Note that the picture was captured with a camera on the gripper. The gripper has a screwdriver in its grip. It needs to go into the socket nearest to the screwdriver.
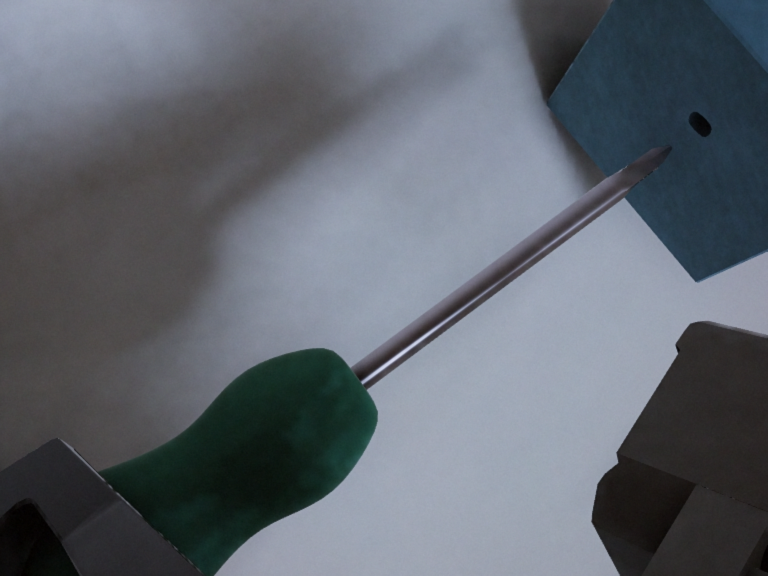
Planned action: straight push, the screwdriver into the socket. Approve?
No. Swing the screwdriver's rear end 2.0° toward the camera, pivoting on its leading end. Move the screwdriver 4.1 mm away from the camera. Then push it straight in.

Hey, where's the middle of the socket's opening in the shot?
[699, 124]

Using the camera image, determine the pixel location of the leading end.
[670, 146]

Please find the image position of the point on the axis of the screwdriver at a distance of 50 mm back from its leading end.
[465, 299]

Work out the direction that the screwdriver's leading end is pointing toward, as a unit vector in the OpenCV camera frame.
[0.80, -0.58, 0.14]

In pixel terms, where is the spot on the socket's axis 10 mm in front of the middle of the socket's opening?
[663, 153]

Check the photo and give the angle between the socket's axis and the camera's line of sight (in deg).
58.4°

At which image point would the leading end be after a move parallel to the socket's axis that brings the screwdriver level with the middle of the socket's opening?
[708, 116]
